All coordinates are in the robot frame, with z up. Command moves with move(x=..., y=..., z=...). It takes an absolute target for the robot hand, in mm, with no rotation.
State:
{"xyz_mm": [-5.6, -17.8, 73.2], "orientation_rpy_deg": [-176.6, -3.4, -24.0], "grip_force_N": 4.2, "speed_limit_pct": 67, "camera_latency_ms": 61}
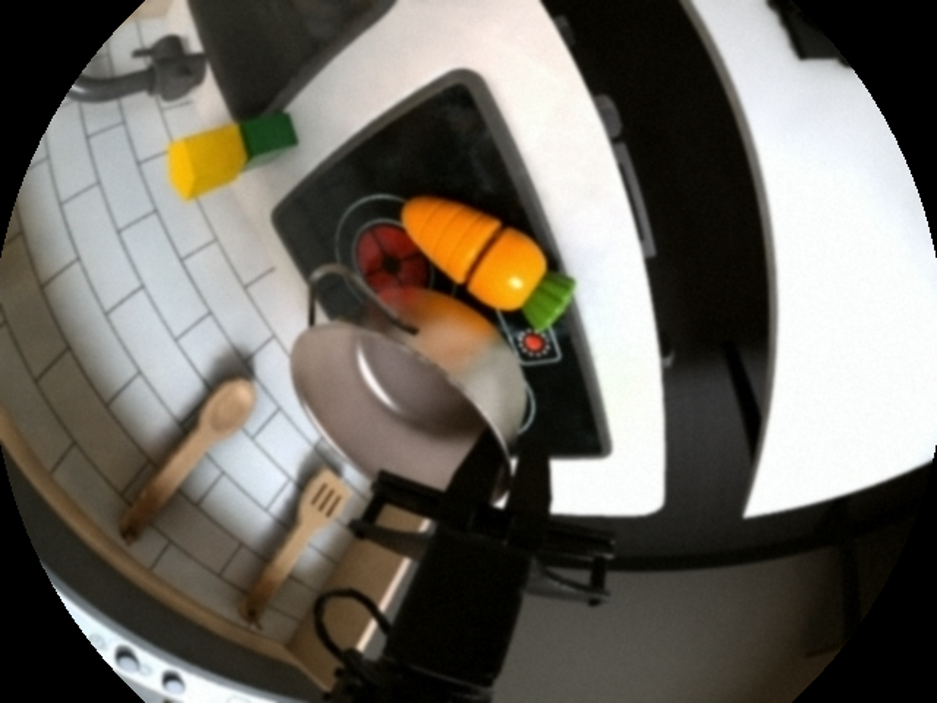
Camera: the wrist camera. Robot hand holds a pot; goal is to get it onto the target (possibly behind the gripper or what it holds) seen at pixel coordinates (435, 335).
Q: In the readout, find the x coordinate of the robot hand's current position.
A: -5.6
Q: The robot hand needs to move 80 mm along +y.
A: move(x=-5.6, y=62.2, z=73.2)
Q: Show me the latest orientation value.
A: [-176.6, -3.4, -24.0]
